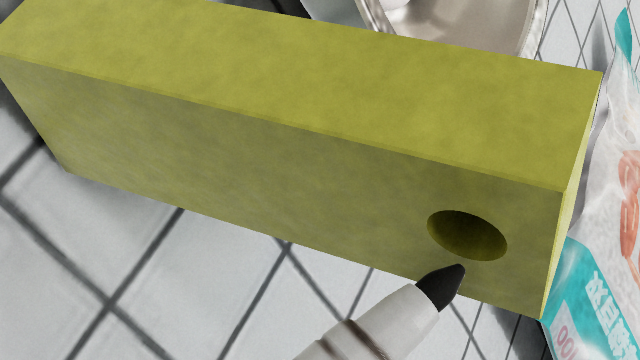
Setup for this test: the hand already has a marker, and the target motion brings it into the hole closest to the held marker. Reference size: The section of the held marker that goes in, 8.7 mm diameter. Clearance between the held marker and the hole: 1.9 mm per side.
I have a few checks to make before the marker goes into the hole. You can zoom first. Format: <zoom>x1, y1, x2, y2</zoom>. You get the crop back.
<zoom>360, 150, 570, 360</zoom>
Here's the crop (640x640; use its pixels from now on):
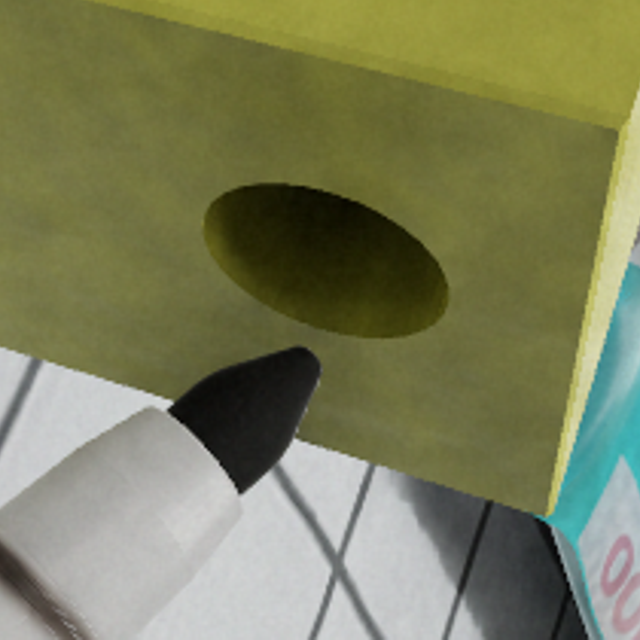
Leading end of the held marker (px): [313, 356]
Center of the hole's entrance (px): [323, 263]
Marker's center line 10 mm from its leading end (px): [163, 487]
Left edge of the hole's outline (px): [203, 217]
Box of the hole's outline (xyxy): [202, 183, 449, 338]
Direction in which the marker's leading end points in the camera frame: [0.76, -0.60, 0.23]
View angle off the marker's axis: 73°
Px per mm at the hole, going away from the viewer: 10.6
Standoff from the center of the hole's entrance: 3.9 mm
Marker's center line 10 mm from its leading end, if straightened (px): [246, 530]

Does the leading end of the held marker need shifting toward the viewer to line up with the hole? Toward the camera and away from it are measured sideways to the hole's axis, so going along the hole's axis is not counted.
Yes

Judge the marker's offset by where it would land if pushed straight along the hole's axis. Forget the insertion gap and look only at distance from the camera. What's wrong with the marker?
Too far from the camera.

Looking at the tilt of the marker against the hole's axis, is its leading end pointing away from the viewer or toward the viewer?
Toward

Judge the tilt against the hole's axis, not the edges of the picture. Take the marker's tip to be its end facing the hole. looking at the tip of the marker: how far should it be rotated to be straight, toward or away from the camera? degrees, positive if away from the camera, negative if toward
+10°

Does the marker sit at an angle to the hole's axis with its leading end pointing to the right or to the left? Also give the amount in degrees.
26° right

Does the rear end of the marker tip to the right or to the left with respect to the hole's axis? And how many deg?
26° left

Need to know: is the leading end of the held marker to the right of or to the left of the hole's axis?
Right
